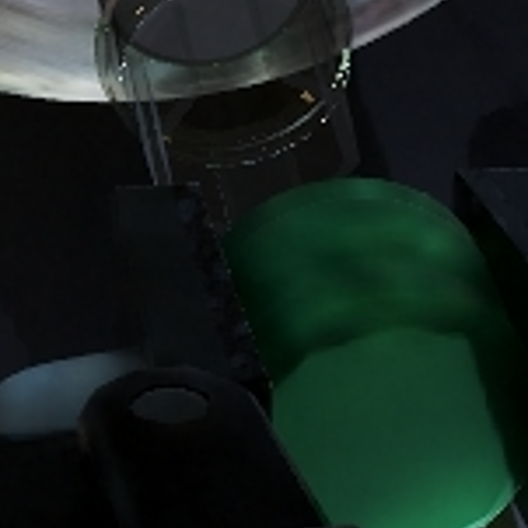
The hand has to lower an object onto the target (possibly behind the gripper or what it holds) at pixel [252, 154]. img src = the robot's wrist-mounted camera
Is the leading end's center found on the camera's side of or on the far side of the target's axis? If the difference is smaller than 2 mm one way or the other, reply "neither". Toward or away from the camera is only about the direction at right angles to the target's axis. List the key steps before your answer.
Leading end at x=336, y=303, target at x=252, y=154
Gap along the axis ≈ 20.3 mm
Pushed straight on, it lands at x=293, y=156
Its miss has a component of 12.6 px away from the camera
Scale that way ≈ 8.51 px/mm
Offset = 12.6 / 8.51 = 1.5 mm
So: neither

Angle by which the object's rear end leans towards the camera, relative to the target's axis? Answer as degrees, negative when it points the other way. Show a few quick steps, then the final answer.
If it were straight, the object would be seen about 43° from end-on
It's seen about 38° from end-on
Its rear end leans 43 - 38 = 5° towards the camera, so its leading end points away from the camera
So: +5

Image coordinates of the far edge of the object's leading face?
x=367, y=415

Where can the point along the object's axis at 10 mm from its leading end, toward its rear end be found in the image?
x=362, y=377

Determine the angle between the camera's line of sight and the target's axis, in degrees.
38

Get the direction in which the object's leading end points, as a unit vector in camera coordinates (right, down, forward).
[-0.11, -0.45, 0.89]

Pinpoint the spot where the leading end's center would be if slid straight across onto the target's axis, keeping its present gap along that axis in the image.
x=291, y=301

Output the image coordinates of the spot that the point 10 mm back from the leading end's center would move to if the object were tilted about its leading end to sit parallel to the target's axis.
x=361, y=387
